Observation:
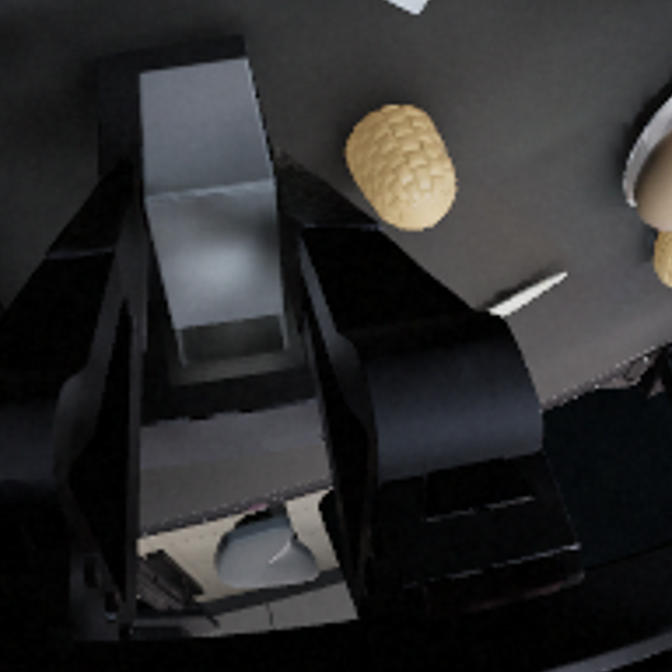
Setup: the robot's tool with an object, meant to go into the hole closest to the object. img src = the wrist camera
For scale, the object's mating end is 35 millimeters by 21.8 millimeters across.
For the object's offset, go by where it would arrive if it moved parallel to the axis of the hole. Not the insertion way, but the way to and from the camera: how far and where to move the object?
2 mm farther from the camera
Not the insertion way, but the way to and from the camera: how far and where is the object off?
2 mm too close to the camera
